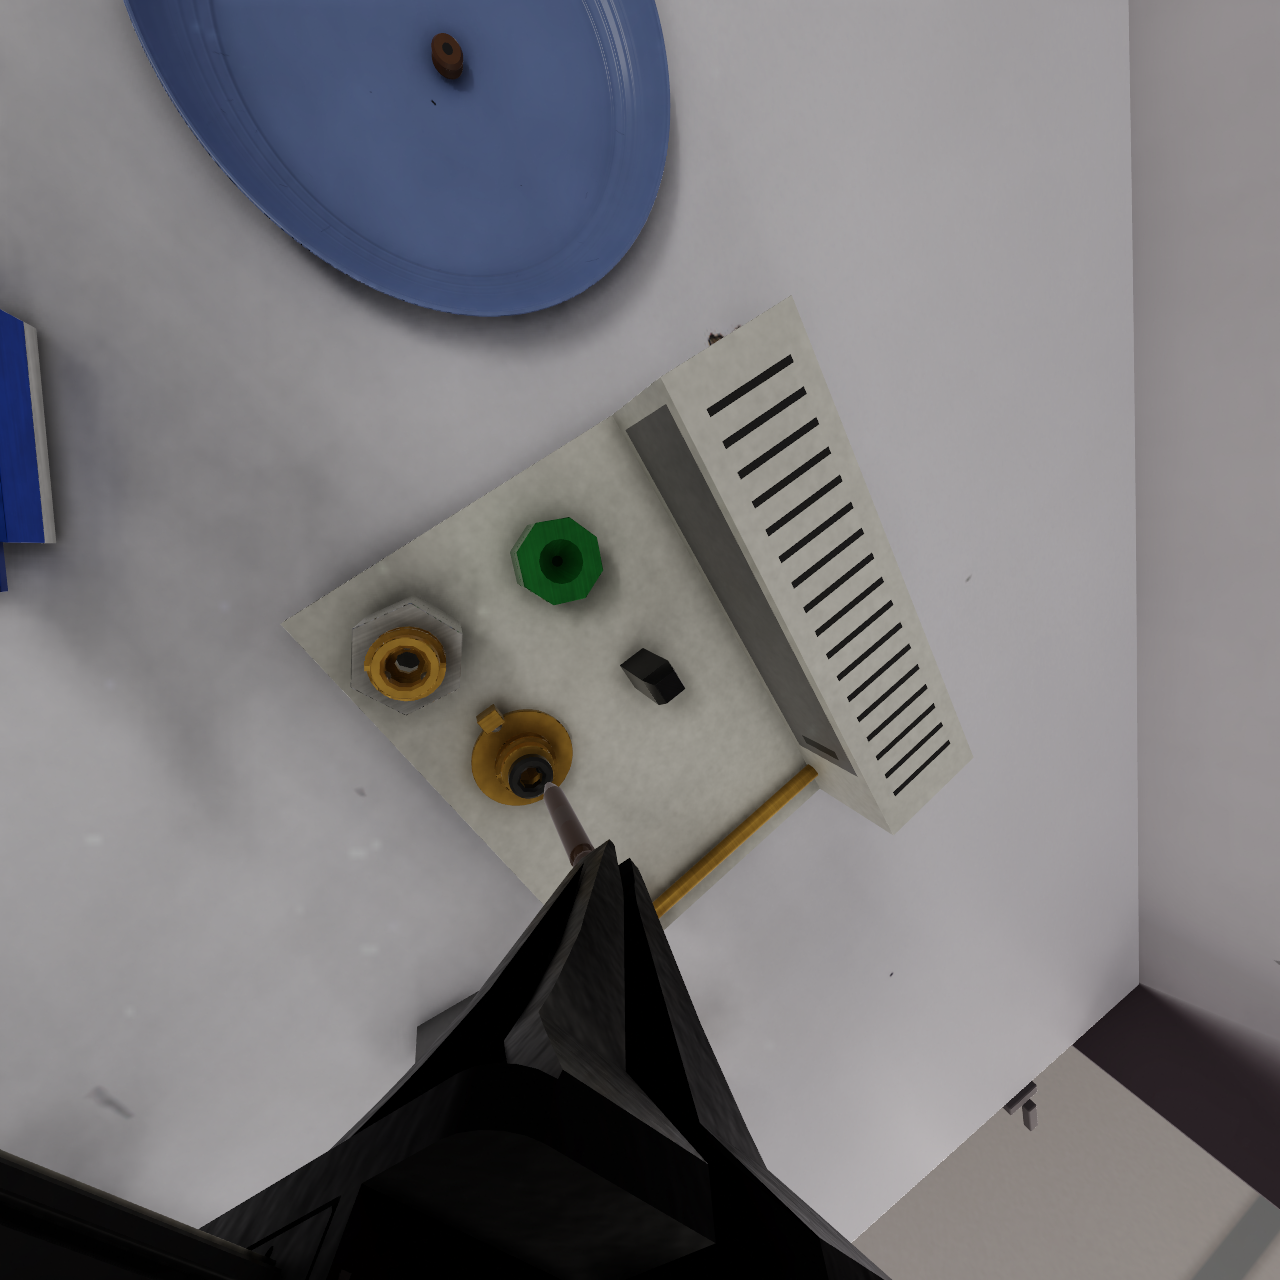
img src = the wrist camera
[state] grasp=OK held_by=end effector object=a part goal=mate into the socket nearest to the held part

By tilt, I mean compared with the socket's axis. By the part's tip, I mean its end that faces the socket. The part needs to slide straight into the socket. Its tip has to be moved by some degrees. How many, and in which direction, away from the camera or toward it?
5 degrees, toward the camera.
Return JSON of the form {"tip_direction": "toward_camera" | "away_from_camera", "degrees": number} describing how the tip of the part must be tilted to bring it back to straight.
{"tip_direction": "toward_camera", "degrees": 5}
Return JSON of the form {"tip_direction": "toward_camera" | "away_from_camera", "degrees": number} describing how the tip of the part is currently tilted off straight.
{"tip_direction": "away_from_camera", "degrees": 5}
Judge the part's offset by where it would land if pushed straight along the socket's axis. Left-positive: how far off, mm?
-5.0 mm
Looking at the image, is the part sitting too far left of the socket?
No
